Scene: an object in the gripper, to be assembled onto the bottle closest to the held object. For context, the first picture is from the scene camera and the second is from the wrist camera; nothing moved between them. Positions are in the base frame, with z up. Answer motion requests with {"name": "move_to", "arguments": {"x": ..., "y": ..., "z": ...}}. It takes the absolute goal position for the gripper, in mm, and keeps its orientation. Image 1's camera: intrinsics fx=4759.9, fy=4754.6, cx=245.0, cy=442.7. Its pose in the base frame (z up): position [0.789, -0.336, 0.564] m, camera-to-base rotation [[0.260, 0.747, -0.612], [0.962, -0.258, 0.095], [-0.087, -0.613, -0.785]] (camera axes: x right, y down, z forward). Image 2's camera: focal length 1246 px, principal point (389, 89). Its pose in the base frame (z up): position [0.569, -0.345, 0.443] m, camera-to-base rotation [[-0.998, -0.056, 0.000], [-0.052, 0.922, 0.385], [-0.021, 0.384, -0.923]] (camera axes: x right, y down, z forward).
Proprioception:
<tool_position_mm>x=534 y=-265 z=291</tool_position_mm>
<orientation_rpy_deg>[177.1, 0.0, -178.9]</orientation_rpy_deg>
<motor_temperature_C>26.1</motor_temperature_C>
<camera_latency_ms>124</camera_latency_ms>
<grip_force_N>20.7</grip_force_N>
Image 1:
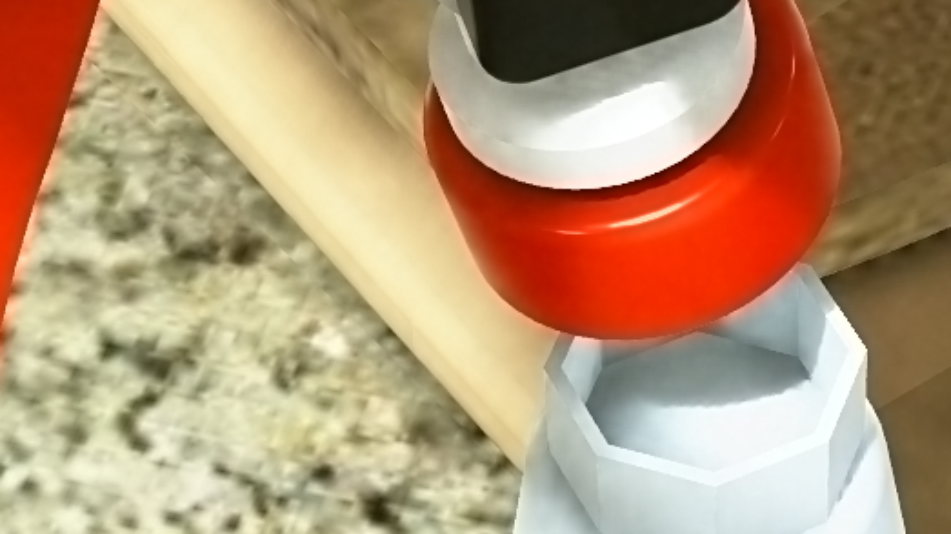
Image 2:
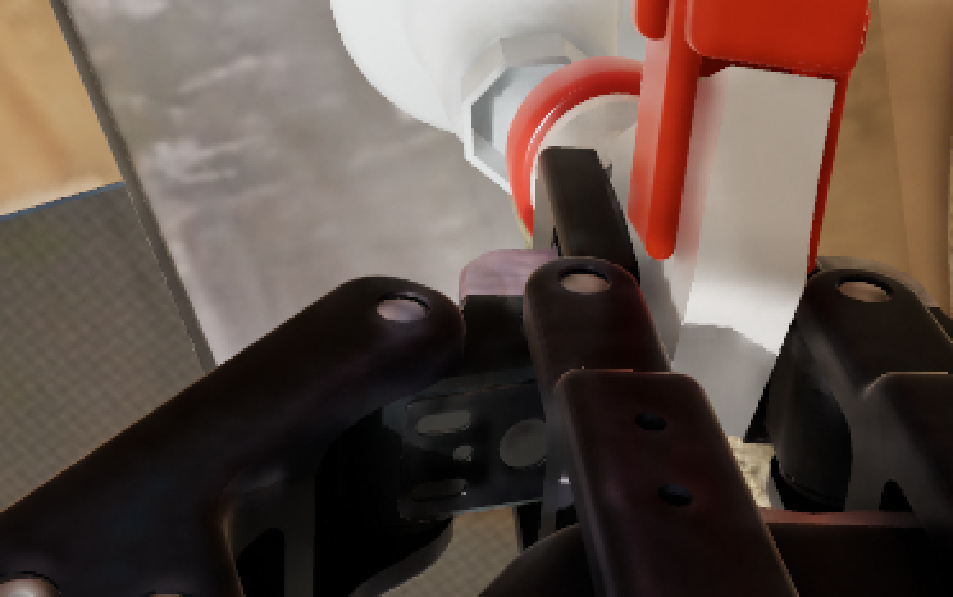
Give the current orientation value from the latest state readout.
[177.1, 0.0, -178.9]
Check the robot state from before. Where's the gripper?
x=534 y=-265 z=291
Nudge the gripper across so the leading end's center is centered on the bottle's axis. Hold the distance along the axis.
{"name": "move_to", "arguments": {"x": 544, "y": -264, "z": 291}}
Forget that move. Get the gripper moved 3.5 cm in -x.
{"name": "move_to", "arguments": {"x": 499, "y": -265, "z": 291}}
